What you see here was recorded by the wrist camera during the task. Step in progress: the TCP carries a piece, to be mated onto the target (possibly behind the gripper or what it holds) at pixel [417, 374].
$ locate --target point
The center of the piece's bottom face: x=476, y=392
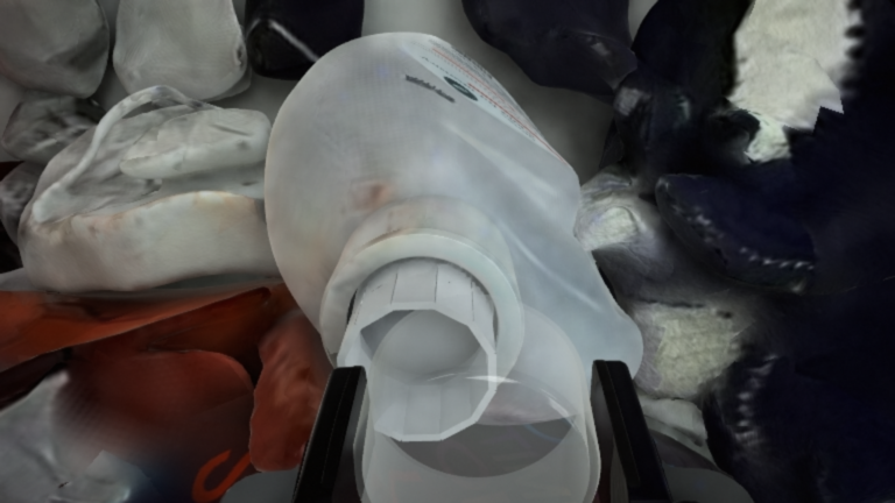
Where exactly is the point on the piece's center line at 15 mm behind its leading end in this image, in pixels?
x=476, y=438

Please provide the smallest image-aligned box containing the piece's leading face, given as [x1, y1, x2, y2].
[367, 294, 585, 479]

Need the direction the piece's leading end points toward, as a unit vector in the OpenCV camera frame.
[0.04, -0.38, 0.93]

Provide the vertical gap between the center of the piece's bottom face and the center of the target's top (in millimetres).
22.4 mm

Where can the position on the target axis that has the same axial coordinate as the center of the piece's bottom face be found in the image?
x=411, y=428

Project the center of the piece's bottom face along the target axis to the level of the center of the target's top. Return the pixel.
x=473, y=342

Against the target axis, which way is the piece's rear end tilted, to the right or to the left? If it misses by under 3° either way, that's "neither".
neither

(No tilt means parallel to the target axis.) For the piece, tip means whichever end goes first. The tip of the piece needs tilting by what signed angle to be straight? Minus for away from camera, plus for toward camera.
-2°

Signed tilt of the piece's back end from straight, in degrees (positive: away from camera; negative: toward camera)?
+2°

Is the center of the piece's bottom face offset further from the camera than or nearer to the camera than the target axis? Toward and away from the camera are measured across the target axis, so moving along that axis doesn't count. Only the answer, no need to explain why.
Nearer
